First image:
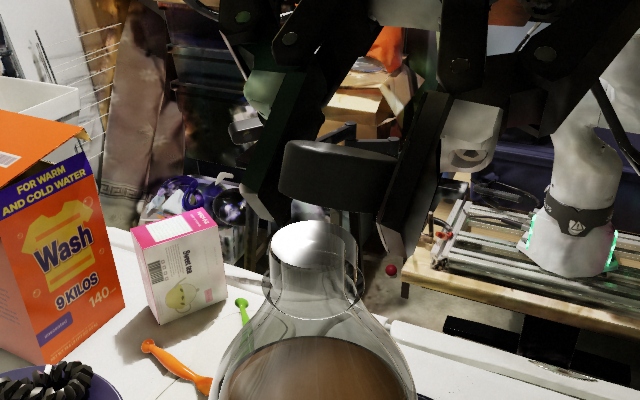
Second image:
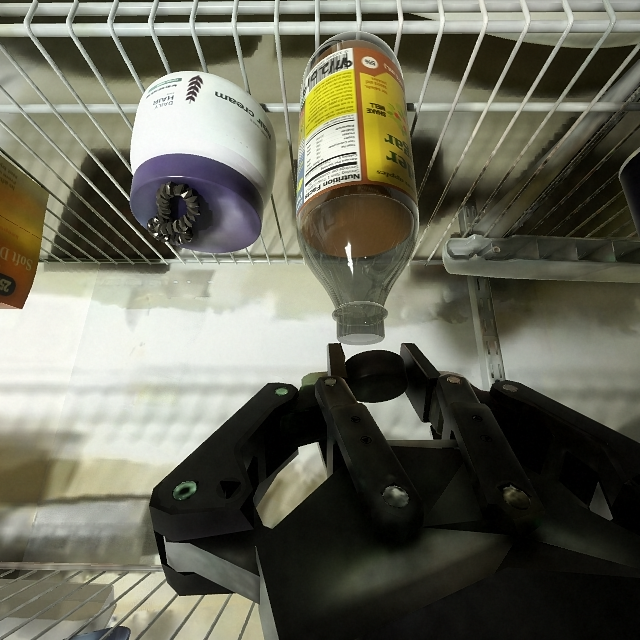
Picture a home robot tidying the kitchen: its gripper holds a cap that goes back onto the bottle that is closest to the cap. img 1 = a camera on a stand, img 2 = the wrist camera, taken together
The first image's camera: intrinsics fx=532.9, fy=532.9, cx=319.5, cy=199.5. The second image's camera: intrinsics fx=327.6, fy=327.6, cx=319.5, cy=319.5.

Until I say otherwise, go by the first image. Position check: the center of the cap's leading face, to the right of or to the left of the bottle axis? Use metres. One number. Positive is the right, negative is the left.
0.0061

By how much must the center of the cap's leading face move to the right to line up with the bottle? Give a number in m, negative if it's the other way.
-0.0061

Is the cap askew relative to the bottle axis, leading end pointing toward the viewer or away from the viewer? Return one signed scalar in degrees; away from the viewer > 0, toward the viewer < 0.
-18

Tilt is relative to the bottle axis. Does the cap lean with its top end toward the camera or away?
away

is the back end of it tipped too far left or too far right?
right

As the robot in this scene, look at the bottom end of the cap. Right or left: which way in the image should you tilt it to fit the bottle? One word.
right

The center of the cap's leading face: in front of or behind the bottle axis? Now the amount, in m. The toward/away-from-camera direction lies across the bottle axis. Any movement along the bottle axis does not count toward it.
0.0007 m in front
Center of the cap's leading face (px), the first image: (335,198)
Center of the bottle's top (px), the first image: (312,242)
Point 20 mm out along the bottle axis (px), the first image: (311,176)
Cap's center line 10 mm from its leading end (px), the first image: (342,160)
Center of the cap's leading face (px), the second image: (373,366)
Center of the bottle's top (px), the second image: (360,340)
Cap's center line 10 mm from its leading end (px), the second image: (375,384)
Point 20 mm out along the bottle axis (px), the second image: (361,379)
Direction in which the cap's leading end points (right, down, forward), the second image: [-0.02, -0.77, 0.64]
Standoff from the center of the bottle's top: 0.0139 m
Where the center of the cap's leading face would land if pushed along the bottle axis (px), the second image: (372,339)
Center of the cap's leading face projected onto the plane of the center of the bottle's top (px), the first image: (334,243)
